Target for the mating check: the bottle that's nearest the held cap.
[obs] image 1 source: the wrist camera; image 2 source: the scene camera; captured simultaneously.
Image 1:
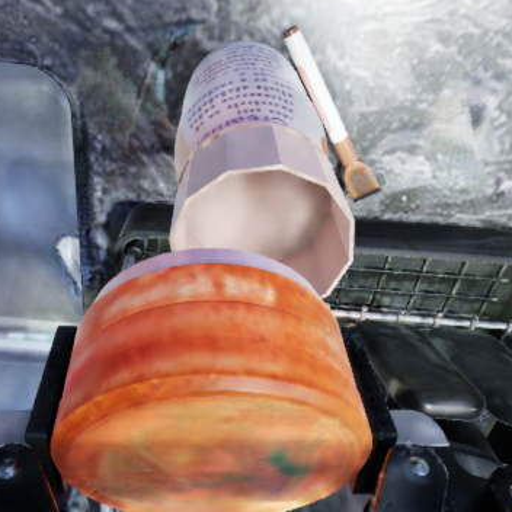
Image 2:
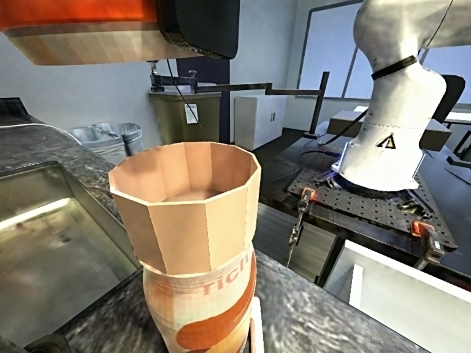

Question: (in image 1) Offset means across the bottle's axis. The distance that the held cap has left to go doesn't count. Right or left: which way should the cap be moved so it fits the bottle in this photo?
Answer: right
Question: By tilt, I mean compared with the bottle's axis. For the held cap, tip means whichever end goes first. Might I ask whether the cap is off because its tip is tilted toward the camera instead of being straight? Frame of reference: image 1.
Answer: Yes
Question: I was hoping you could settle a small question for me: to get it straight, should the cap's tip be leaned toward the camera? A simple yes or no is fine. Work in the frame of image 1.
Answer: No
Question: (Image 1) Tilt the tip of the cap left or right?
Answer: Right
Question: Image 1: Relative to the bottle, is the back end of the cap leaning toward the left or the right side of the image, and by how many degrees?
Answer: Toward the right side, 2 degrees
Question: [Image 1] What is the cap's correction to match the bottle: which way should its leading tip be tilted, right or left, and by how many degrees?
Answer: Right, 2 degrees
